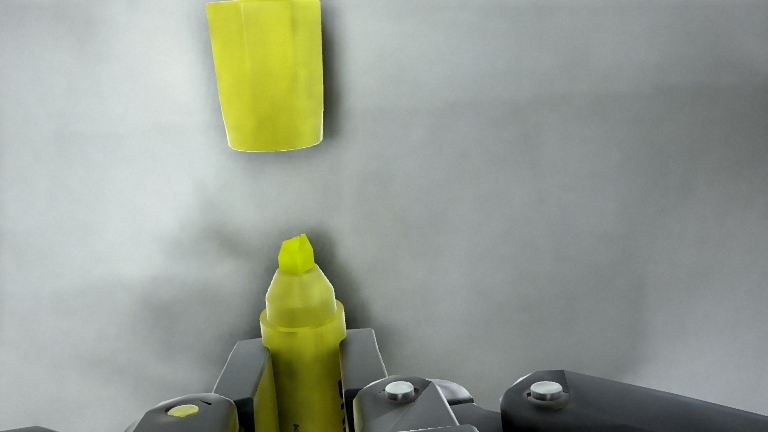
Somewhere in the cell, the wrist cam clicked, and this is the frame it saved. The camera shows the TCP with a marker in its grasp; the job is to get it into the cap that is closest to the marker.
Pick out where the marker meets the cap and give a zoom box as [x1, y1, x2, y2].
[170, 80, 460, 370]
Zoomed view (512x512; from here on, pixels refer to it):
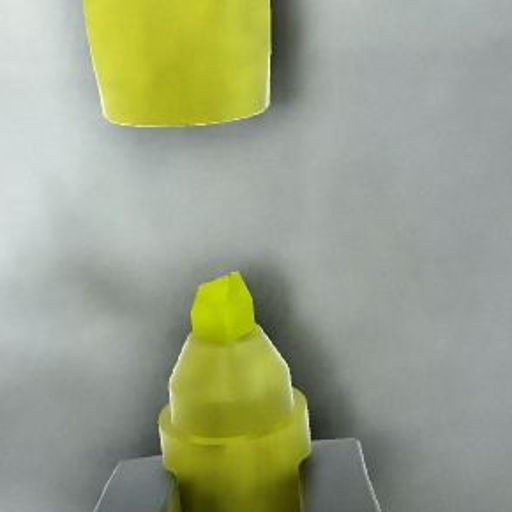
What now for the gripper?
It's lined up and straight, so push it straight in.
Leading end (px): (221, 270)
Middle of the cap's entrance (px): (187, 111)
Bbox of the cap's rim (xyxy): [111, 98, 262, 125]
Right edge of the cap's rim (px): (262, 106)
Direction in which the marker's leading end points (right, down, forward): [-0.06, -0.96, -0.28]
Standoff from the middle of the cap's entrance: 16.7 mm
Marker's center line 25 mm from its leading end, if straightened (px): (239, 485)
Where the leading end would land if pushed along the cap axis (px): (207, 110)
